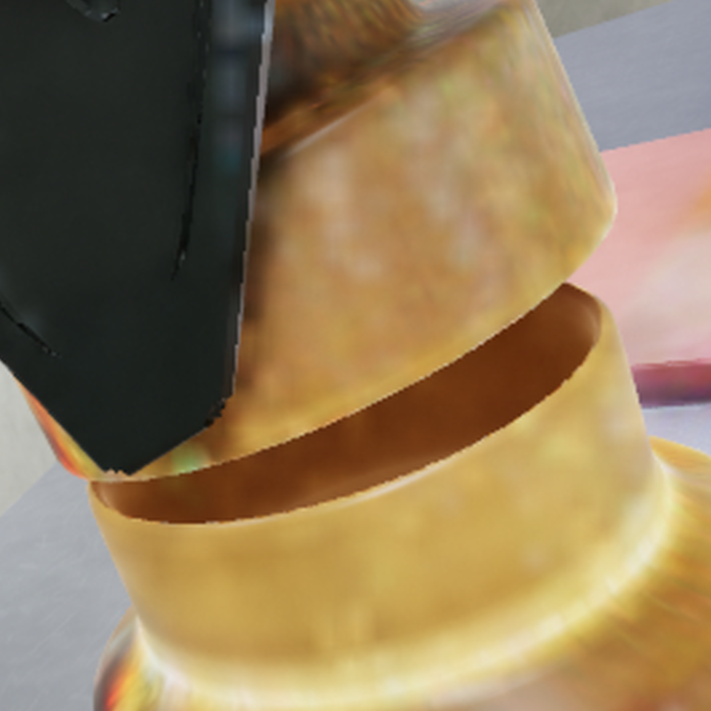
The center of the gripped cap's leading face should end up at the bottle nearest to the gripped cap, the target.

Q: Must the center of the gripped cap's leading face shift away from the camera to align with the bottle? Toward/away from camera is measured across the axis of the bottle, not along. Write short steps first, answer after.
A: Leading end at (315, 327), bottle at (328, 389)
Gap along the axis ≈ 4.8 mm
Pushed straight on, it lands at (331, 370)
Its miss has a component of 17.2 px away from the camera
Scale that way ≈ 3.48 px/mm
Offset = 17.2 / 3.48 = 4.9 mm
Final answer: No
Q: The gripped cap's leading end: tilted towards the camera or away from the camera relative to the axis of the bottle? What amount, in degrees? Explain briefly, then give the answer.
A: If it were straight, the gripped cap would be seen about 72° from end-on
It's seen about 75° from end-on
Its upper end leans 75 - 72 = 3° away from the camera, so its leading end points towards the camera
Final answer: Towards, 3 deg
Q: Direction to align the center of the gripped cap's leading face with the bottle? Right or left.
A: Left
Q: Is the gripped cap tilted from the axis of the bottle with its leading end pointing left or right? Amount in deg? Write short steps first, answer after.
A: Leading end at (315, 327)
10 mm back along its center line: (272, 237)
If it were straight, that would be at (282, 234)
The difference has a component of 10.5 px left
At about 10.79 px/mm, that's 10.5 / 10.79 = 1.0 mm
Its upper end leans asin(1.0 / 10) = 6° that way, so its leading end points right
Final answer: Right, 6 deg
